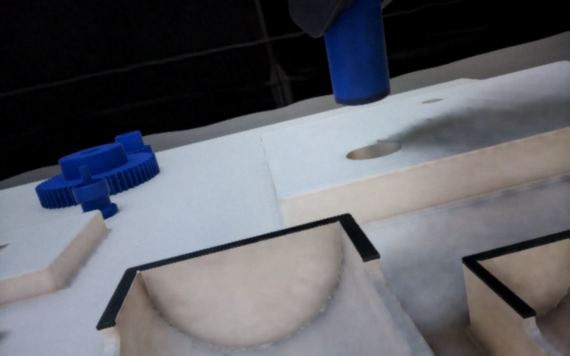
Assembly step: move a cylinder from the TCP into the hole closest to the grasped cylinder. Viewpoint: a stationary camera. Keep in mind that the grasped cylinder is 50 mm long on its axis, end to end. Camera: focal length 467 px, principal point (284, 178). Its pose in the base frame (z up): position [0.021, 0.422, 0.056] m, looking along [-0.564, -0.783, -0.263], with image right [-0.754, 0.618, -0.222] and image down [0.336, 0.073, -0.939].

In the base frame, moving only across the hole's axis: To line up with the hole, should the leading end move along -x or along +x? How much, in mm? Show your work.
Move right ≈ 0.3 mm, along [-0.68, 0.73, 0.00]
Move to the far side ≈ 2.6 mm, along [-0.73, -0.68, 0.00]
x: 0.3 × -0.68 + 2.6 × -0.73 = -2.1 mm
=> -x, 2.1 mm

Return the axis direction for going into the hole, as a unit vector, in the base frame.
[0.00, 0.00, -1.00]

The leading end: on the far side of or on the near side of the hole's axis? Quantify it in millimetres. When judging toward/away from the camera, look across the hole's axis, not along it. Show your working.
Leading end at (362, 97), hole at (373, 150)
Gap along the axis ≈ 17.0 mm
Pushed straight in, it lands at (372, 153)
Its miss has a component of 2.1 px to the near side
Scale that way ≈ 0.82 px/mm
Offset = 2.1 / 0.82 = 2.6 mm
=> near side, 2.6 mm

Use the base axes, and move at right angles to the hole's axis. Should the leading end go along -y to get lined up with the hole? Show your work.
Move right ≈ 0.3 mm, along [-0.68, 0.73, 0.00]
Move to the far side ≈ 2.6 mm, along [-0.73, -0.68, 0.00]
y: 0.3 × 0.73 + 2.6 × -0.68 = -1.5 mm
=> yes

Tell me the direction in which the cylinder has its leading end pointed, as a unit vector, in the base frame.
[-0.07, -0.12, -0.99]

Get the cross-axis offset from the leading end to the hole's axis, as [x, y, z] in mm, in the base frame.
[-2.1, -1.5, 0.0]

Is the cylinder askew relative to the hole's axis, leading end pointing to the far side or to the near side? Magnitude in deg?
far side, 8°
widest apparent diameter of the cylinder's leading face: 57 px
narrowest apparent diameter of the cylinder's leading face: 15 px
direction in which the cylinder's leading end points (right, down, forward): [0.20, 0.90, 0.39]
